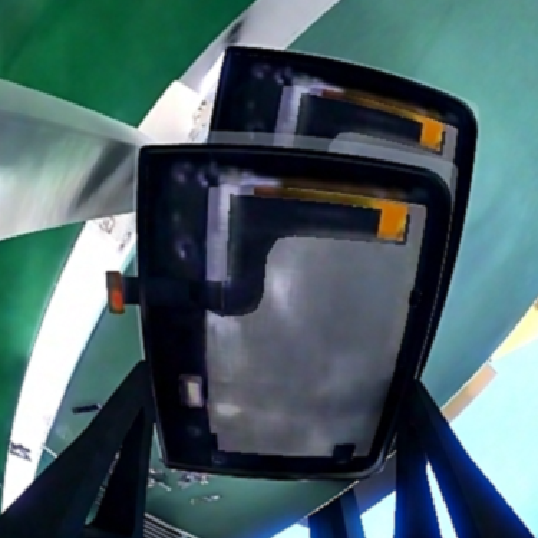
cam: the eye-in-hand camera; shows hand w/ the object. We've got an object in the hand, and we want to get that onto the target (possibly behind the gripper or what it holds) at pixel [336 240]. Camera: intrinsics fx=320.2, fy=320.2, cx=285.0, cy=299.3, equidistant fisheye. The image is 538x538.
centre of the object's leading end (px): (283, 343)
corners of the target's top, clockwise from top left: (225, 44), (481, 106), (410, 406), (185, 383)
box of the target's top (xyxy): [185, 44, 481, 406]
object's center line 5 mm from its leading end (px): (283, 350)
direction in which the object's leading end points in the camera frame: [-0.01, -0.33, 0.94]
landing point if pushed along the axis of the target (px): (283, 337)
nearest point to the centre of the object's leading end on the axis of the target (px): (339, 242)
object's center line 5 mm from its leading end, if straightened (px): (283, 350)
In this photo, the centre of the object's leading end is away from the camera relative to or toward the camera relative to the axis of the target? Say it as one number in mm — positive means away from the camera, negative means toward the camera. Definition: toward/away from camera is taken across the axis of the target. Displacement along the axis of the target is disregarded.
26
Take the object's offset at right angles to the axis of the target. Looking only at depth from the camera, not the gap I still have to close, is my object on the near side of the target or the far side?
It's on the far side.
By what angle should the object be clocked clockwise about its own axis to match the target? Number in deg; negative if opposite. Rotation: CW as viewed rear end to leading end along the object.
4
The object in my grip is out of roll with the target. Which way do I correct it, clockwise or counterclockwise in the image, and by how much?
Clockwise, by 4°.
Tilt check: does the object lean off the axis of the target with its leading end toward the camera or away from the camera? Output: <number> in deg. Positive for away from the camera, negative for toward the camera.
-1
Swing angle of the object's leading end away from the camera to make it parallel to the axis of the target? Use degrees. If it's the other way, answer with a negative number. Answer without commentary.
1
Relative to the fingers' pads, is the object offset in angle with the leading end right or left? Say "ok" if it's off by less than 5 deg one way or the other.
ok
